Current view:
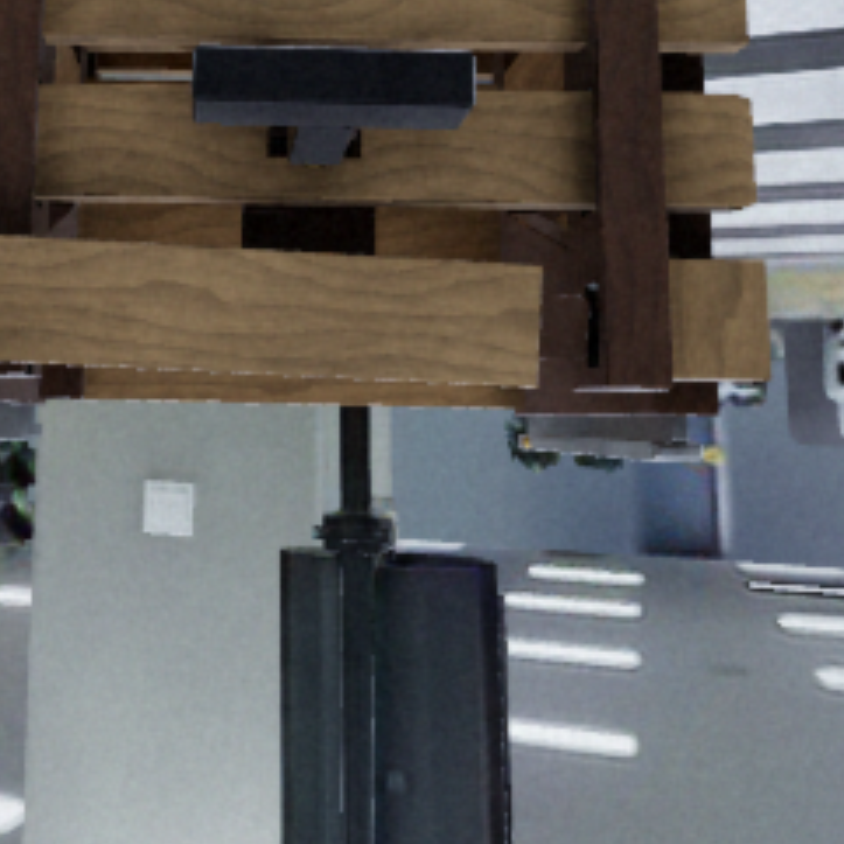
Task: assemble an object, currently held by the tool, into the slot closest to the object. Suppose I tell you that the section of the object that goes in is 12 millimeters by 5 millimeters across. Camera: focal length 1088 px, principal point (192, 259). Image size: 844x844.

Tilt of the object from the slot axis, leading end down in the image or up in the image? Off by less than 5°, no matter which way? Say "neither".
neither

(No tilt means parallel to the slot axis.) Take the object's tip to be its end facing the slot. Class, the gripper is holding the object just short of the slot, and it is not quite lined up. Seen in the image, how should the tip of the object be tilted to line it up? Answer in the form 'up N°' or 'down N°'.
up 2°

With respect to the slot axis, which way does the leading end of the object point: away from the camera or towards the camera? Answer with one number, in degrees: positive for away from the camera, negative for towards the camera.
6

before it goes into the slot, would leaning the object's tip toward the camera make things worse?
no

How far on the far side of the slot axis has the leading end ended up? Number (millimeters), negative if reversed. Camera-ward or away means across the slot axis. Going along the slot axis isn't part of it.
-2.5

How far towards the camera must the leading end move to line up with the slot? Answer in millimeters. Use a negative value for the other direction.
-2.5

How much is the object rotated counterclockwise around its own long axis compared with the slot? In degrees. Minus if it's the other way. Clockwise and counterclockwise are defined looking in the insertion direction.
-6
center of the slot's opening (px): (591, 325)
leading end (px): (585, 328)
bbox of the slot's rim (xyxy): [585, 285, 598, 365]
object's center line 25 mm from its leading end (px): (452, 321)
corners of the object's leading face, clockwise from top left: (581, 297), (591, 297), (588, 359), (578, 358)
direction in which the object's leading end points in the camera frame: [1.00, 0.06, 0.07]
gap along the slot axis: 2.1 mm
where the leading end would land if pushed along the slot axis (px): (596, 328)
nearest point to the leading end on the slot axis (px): (580, 325)
